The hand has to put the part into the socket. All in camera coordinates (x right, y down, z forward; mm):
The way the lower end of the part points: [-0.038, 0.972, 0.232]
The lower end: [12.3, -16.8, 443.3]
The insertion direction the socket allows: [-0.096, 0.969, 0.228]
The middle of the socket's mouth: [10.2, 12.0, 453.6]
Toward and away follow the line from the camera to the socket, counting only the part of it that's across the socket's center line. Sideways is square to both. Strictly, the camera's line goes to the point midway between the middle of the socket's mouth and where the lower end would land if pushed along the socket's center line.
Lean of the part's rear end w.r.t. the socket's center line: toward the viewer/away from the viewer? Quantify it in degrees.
Toward, 0.4°

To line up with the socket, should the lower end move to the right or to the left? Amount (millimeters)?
Right, 0.7 mm

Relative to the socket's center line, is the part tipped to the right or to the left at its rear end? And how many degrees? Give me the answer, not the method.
Left, 3.3°

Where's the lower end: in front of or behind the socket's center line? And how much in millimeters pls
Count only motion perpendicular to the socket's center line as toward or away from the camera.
In front, 3.5 mm
